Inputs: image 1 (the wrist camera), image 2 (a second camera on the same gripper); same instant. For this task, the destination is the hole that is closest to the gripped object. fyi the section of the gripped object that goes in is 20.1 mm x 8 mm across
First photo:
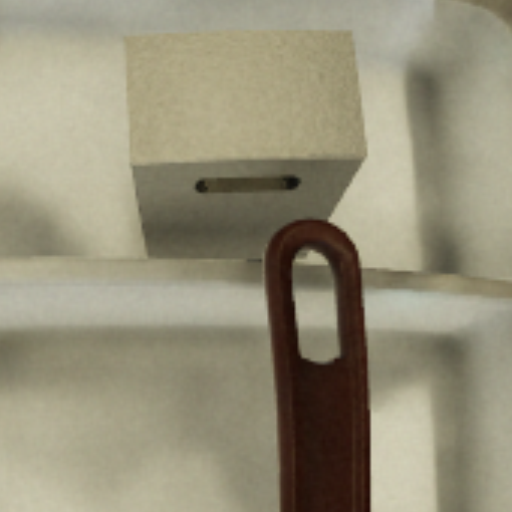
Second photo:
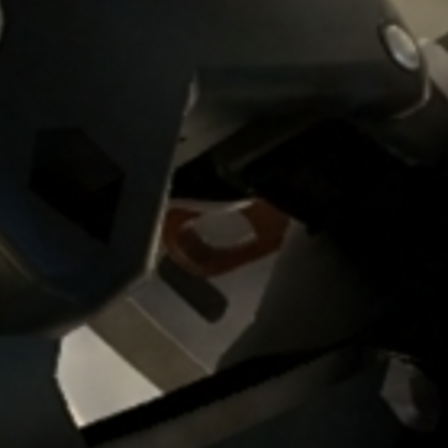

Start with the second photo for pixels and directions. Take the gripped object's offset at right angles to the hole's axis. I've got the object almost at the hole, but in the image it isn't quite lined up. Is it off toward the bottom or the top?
top
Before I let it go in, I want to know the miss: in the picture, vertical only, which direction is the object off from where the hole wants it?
Up
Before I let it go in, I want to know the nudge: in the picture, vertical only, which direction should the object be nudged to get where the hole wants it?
Down
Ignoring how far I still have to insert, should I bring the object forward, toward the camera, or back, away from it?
I should bring it back.
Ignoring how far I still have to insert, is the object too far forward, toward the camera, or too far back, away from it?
It's too far forward.
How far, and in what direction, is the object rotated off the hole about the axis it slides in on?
8 degrees clockwise
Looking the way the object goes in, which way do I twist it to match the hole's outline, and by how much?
Counterclockwise, 8°
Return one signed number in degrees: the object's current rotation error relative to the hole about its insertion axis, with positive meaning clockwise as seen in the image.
8
